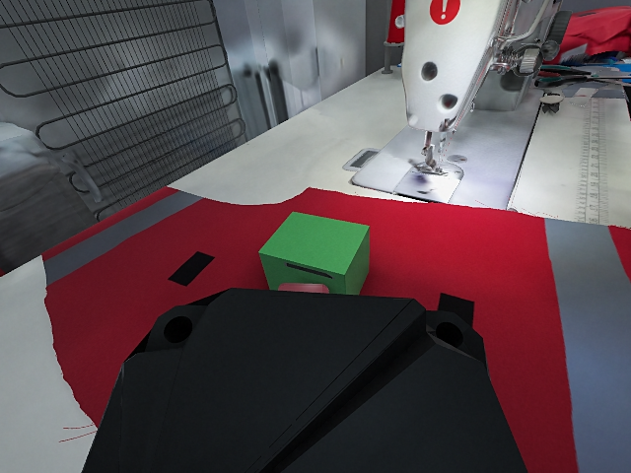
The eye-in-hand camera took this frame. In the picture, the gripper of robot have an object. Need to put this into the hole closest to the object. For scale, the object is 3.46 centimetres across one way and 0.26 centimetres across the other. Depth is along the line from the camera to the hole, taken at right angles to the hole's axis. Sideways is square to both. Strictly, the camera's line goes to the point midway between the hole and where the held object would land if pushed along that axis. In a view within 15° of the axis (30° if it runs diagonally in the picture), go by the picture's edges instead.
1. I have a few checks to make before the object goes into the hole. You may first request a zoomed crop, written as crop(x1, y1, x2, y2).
crop(270, 230, 370, 330)
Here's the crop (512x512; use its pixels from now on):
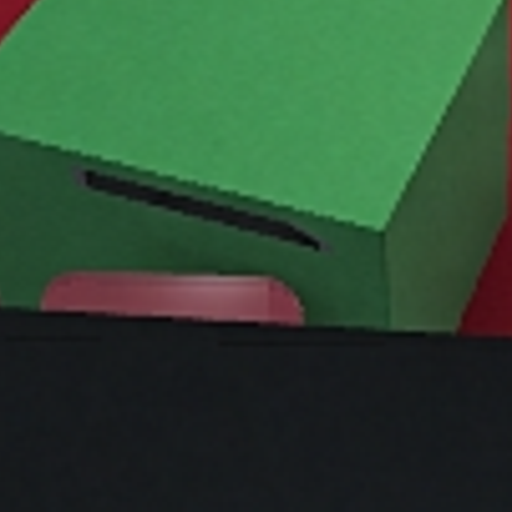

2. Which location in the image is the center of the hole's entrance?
(198, 208)

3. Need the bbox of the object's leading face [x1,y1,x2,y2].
[54, 270, 287, 289]

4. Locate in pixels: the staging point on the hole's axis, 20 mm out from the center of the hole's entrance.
(129, 314)

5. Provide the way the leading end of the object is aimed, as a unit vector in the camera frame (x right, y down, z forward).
[-0.01, -0.69, 0.73]

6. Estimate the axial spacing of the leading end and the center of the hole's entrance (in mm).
7.6 mm

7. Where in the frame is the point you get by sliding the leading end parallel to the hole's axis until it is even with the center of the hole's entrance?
(197, 241)

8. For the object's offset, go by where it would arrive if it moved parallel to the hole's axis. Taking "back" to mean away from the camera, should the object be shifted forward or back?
forward

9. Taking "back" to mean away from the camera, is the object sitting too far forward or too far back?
too far back

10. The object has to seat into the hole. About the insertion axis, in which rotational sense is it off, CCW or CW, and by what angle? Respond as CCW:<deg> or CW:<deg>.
CW:11

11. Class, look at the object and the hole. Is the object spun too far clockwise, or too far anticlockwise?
clockwise

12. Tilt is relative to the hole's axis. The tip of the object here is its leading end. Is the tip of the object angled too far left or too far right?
Too far left

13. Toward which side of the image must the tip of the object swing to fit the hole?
Right
